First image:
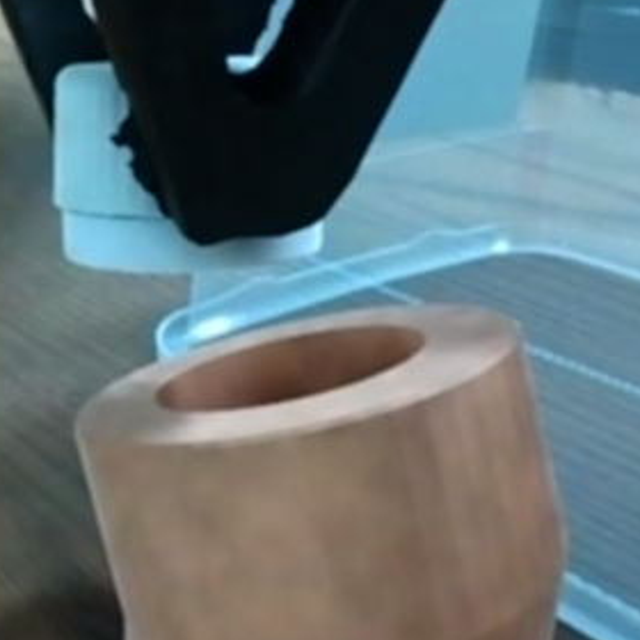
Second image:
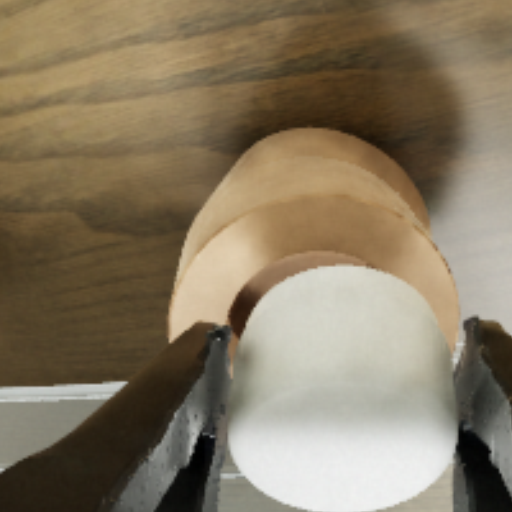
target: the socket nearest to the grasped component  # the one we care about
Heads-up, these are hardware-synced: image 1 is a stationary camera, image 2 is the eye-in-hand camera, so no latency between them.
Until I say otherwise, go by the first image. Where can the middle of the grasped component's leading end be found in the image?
[191, 251]
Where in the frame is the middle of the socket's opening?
[286, 365]
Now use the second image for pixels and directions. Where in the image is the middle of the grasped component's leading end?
[342, 344]
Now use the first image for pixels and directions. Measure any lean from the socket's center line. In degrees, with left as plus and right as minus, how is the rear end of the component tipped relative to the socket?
-12.9°
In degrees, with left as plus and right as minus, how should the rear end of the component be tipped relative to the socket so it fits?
+12.9°
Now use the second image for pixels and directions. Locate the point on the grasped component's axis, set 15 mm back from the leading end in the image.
[343, 417]
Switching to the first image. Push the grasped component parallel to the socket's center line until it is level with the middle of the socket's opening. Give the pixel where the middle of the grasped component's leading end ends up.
[224, 380]
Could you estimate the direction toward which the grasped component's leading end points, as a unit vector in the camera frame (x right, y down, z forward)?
[0.04, 0.98, 0.18]
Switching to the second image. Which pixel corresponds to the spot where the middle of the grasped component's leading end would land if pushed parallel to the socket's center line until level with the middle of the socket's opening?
[330, 299]
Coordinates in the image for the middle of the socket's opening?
[316, 335]
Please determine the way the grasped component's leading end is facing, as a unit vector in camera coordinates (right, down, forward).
[0.04, -0.43, 0.90]
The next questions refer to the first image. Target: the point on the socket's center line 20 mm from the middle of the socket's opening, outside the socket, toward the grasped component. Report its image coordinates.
[245, 197]
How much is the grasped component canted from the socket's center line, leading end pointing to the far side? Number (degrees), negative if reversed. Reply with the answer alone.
2.5
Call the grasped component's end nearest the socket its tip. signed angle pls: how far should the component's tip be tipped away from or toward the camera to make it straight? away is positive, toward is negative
-2.5°
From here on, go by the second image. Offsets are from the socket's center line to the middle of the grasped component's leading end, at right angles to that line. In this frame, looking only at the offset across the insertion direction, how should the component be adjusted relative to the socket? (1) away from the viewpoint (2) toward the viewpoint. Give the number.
1
